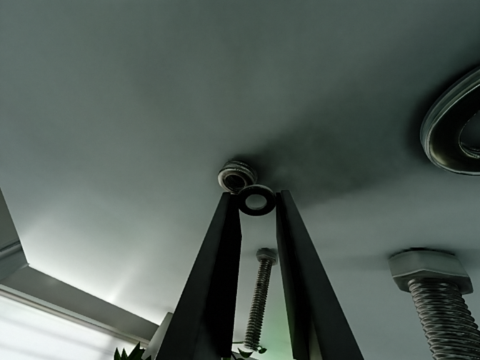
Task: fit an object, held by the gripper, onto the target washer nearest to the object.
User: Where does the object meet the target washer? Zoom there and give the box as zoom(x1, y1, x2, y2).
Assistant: zoom(160, 110, 330, 280)
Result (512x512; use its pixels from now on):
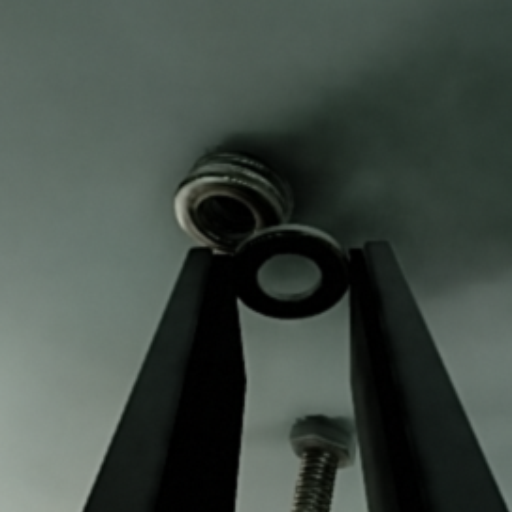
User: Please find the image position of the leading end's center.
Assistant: [289, 270]
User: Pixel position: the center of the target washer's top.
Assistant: [226, 219]
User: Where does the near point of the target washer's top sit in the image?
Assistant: [237, 178]
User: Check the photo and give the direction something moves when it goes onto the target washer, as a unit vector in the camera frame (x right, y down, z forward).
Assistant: [0.28, -0.66, 0.70]
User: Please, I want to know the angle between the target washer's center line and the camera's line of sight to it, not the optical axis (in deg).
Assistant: 47
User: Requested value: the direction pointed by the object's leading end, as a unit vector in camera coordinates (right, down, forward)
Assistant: [0.06, -0.59, 0.81]
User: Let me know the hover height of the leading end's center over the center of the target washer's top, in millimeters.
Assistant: 5.4
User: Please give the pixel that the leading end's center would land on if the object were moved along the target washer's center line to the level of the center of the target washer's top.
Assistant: [296, 247]
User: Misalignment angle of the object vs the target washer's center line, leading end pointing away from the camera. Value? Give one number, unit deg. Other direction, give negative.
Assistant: +10
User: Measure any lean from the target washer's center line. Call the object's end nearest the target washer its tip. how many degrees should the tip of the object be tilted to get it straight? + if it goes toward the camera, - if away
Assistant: +10°
